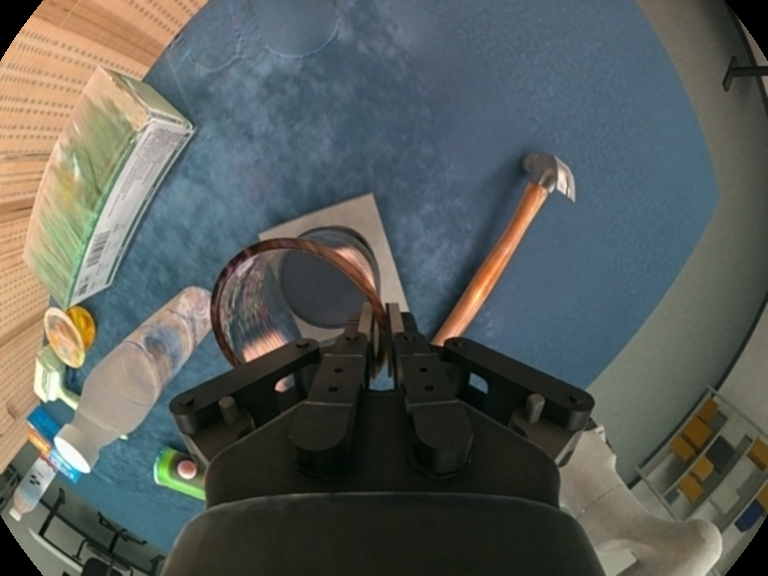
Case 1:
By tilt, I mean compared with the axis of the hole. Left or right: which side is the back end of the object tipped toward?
Left
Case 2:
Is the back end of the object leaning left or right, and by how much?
Left, 8°
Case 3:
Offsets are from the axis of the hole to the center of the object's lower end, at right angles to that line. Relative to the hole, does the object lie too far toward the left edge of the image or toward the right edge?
It lies too far toward the left edge.
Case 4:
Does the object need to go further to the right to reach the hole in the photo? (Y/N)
Y
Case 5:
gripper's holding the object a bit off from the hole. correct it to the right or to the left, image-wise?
to the right
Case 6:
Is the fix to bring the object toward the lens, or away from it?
Away from the lens, 8.0 mm.
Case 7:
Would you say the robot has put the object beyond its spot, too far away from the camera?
No
